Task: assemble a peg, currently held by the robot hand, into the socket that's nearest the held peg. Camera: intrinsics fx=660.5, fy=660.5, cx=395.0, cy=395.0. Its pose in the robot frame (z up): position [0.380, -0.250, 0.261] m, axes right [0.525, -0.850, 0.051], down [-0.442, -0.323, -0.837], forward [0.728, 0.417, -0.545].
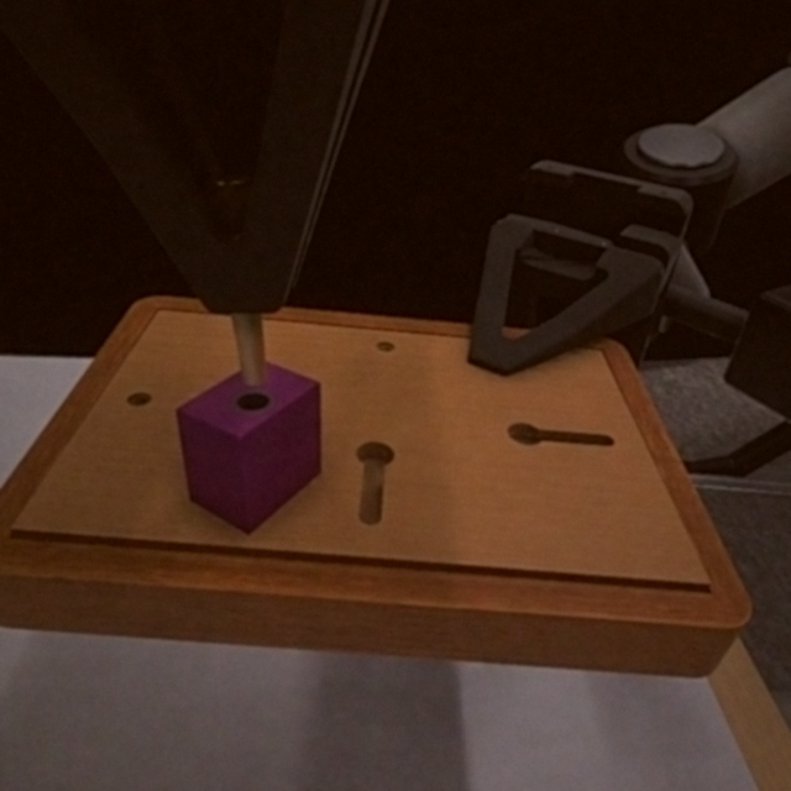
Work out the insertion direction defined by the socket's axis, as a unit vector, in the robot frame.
[0.00, 0.00, -1.00]
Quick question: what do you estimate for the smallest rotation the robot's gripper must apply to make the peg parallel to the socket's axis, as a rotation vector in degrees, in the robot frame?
[6, -2, 0]
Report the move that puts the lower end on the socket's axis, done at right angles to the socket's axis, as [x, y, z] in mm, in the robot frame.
[-0.5, 0.6, 0.0]
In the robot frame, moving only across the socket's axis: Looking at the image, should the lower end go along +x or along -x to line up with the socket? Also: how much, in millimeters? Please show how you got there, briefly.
Move right ≈ -0.8 mm, along [0.70, -0.72, 0.00]
Move to the far side ≈ 0.1 mm, along [0.72, 0.70, 0.00]
x: -0.8 × 0.7 + 0.1 × 0.72 = -0.5 mm
So: -x, 0.5 mm
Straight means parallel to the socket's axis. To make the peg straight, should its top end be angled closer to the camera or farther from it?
It should be angled closer to the camera.
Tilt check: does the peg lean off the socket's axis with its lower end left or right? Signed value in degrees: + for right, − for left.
3
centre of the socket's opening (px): (253, 401)
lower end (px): (255, 379)
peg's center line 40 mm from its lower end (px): (228, 182)
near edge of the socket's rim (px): (253, 410)
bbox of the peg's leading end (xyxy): [242, 374, 267, 385]
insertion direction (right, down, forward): [-0.05, 0.84, 0.54]
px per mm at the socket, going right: 4.8
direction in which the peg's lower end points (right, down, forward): [0.02, 0.88, 0.48]
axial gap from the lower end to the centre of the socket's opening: 5.5 mm
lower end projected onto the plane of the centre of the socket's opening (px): (256, 401)
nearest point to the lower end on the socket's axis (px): (251, 379)
